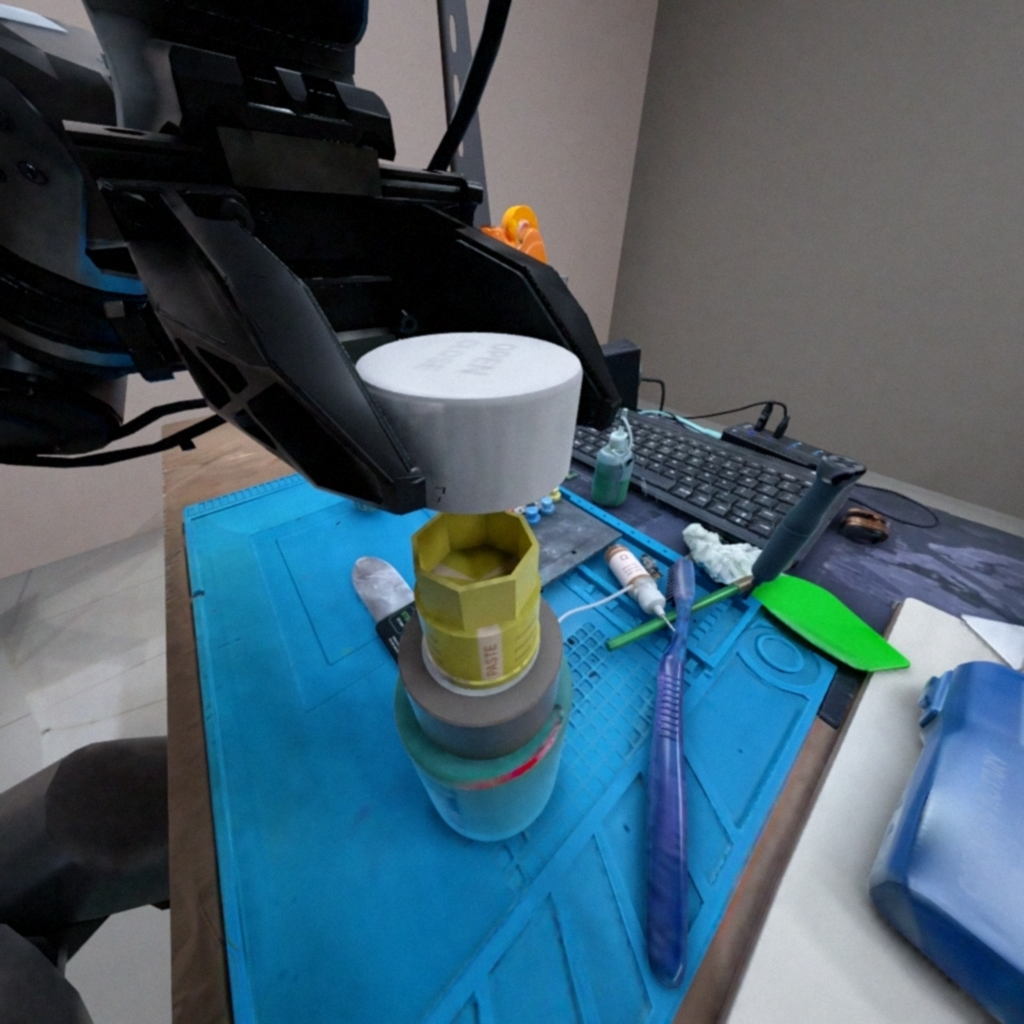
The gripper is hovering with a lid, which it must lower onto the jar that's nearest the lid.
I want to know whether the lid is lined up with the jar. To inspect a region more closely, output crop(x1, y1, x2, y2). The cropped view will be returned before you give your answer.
crop(240, 290, 690, 740)
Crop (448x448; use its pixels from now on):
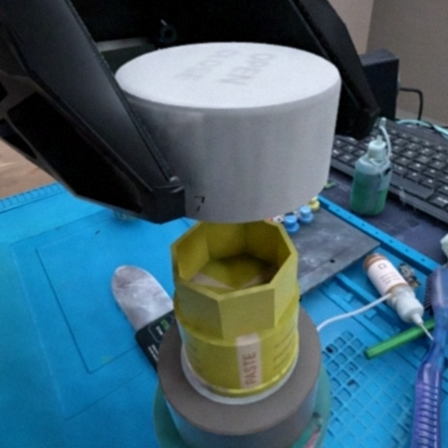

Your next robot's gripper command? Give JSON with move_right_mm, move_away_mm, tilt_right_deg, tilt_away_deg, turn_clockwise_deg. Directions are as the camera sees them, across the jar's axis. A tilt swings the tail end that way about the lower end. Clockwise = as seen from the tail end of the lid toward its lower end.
{"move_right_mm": -2.0, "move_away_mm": 3.1, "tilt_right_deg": -1, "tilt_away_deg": 2, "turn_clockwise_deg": 0}

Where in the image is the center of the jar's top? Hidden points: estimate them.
(233, 249)

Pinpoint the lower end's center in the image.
(235, 164)

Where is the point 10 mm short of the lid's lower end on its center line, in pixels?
(232, 112)

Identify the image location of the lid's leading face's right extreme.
(325, 159)

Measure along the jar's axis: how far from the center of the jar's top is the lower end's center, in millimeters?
24 mm

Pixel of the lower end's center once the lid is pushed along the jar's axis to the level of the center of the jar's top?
(242, 257)

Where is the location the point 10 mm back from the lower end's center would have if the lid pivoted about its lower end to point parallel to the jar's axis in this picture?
(231, 111)
